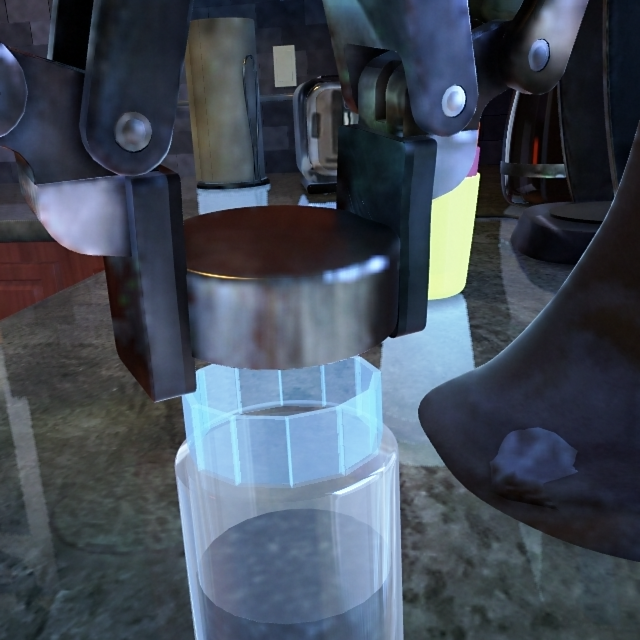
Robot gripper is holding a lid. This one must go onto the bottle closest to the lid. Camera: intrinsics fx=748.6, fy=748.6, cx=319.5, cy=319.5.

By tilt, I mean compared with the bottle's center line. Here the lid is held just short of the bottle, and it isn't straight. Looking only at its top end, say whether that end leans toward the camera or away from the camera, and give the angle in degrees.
Toward the camera, 8°

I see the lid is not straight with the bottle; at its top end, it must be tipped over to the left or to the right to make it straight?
It must be tipped to the left.

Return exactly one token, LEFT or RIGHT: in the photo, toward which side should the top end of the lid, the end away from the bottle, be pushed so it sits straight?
LEFT

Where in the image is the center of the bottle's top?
[281, 379]

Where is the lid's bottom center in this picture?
[278, 317]

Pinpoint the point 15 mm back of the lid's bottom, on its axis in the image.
[276, 238]

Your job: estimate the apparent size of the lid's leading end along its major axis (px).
239 px

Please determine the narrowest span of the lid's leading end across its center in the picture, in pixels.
96 px

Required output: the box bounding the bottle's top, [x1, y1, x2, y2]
[182, 348, 380, 419]

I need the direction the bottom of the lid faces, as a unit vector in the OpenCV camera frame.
[0.01, 0.92, 0.40]

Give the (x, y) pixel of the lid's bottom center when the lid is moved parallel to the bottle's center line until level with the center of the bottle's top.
[283, 379]

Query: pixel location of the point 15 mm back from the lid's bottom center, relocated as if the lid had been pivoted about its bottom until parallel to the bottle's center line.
[272, 235]

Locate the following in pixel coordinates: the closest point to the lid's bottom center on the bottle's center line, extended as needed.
[277, 317]

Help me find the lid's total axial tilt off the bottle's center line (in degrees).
8°
